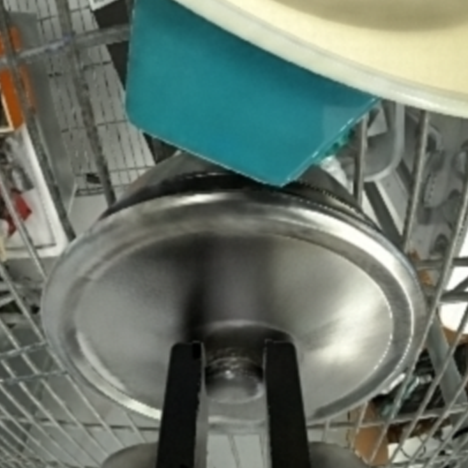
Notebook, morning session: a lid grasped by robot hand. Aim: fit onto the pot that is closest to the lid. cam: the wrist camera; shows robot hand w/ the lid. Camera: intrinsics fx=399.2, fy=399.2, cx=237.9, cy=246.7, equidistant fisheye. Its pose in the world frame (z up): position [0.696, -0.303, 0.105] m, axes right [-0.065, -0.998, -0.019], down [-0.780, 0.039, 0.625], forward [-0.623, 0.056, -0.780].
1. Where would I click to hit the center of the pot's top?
[236, 325]
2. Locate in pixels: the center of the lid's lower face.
[233, 354]
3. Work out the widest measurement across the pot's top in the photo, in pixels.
335 px
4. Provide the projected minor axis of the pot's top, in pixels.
231 px
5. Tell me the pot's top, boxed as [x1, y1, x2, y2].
[69, 173, 403, 406]
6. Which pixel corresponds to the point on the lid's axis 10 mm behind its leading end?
[233, 388]
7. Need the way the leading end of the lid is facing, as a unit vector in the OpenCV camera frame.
[0.00, -0.65, 0.76]
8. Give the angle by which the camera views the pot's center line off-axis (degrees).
50°
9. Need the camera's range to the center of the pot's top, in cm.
11.6 cm
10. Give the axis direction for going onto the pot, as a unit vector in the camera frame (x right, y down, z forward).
[0.02, -0.62, 0.78]
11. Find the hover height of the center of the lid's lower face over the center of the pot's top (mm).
14.6 mm
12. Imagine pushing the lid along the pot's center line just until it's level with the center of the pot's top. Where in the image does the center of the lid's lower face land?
[235, 312]
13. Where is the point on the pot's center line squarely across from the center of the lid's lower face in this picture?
[235, 366]
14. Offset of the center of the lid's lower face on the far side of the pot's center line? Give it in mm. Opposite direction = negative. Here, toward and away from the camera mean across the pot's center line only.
-5.7
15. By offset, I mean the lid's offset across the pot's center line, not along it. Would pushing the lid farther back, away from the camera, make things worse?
No
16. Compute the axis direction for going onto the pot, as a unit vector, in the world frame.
[0.00, 0.00, -1.00]
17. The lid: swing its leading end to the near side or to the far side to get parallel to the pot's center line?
Far side
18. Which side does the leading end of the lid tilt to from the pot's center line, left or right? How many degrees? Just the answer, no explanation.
Left, 1°
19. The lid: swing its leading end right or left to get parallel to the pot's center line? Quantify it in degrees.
Right, 1°
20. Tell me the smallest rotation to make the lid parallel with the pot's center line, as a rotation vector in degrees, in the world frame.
[-1, 2, 0]
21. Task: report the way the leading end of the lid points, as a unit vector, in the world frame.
[0.03, 0.01, -1.00]
